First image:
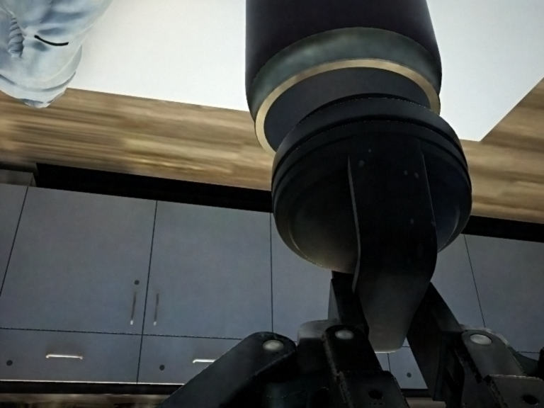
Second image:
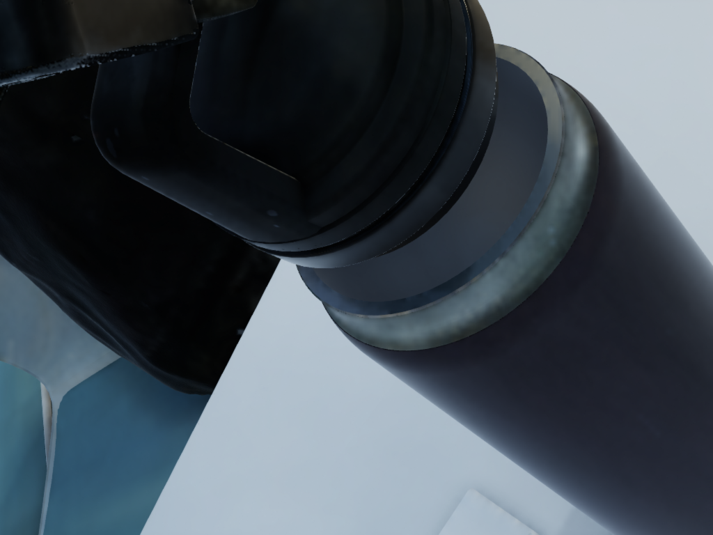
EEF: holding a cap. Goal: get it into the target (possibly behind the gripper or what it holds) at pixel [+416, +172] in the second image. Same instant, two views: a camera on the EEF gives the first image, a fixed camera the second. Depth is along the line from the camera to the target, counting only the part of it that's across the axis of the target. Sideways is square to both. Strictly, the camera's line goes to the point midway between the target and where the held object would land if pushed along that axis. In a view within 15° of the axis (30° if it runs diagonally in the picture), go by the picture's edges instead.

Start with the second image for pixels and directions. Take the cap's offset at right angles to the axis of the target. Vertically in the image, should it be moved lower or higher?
Lower
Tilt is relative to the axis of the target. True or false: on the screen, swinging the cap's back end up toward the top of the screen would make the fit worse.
False
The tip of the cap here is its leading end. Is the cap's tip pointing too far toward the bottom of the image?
No
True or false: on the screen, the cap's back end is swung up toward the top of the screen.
False
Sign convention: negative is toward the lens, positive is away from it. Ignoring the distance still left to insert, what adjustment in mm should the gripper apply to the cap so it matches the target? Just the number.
-9.8
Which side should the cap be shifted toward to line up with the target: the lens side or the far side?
the lens side
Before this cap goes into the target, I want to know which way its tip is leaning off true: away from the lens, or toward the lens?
Away from the lens
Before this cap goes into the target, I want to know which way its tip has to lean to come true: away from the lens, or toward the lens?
Toward the lens
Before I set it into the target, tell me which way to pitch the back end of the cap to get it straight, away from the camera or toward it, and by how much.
Away from the camera by 10.7°
